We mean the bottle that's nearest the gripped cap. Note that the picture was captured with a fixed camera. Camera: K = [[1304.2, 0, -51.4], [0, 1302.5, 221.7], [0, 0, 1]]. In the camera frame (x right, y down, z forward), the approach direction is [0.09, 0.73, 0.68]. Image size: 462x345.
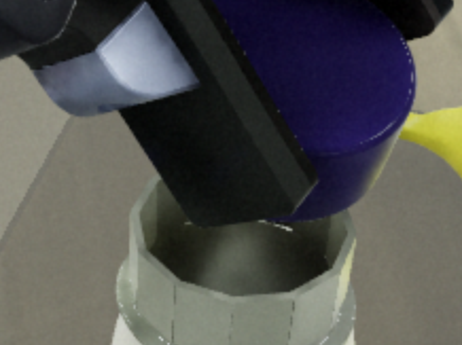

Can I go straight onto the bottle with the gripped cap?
Not yet. Tilt the gripped cap's tail end 11° left and 10° farther from the camera, pivoting on its bottom. Shift the gripped cap 1 mm left and 15 mm closer to the camera. Then slide it straight on.
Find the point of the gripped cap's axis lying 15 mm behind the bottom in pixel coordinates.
(285, 64)
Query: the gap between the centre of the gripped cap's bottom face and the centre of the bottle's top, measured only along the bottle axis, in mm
9 mm
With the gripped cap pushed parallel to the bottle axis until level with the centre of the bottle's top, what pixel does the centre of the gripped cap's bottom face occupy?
(256, 163)
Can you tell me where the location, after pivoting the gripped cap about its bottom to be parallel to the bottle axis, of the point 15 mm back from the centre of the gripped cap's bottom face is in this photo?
(267, 51)
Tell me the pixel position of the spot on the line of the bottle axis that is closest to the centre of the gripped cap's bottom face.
(245, 183)
